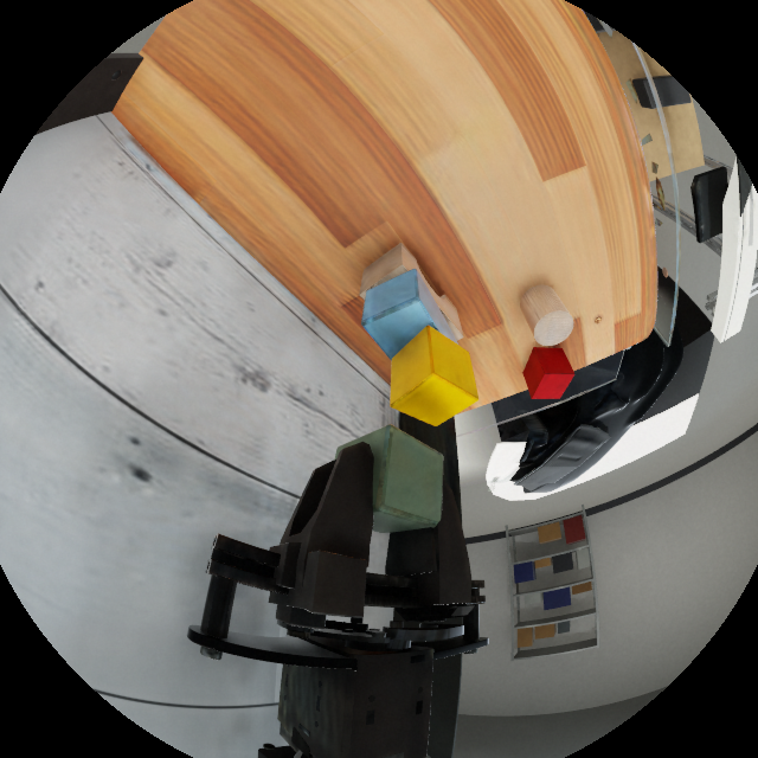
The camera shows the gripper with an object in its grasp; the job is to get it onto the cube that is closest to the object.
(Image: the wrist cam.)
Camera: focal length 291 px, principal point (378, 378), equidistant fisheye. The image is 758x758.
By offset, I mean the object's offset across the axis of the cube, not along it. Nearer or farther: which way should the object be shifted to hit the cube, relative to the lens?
Farther

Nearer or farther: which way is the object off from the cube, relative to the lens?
Nearer

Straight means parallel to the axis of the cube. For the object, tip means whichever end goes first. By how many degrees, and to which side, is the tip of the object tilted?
4° to the right

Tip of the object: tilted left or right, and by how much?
Right by 4°

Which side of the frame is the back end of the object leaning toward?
Left

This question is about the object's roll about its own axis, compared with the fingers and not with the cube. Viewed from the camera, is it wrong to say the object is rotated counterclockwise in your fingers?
Yes

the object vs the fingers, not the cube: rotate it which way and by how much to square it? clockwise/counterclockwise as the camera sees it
counterclockwise, 6°

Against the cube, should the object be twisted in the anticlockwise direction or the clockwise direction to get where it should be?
anticlockwise

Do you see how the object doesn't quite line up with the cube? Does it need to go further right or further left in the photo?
It needs to go further right.
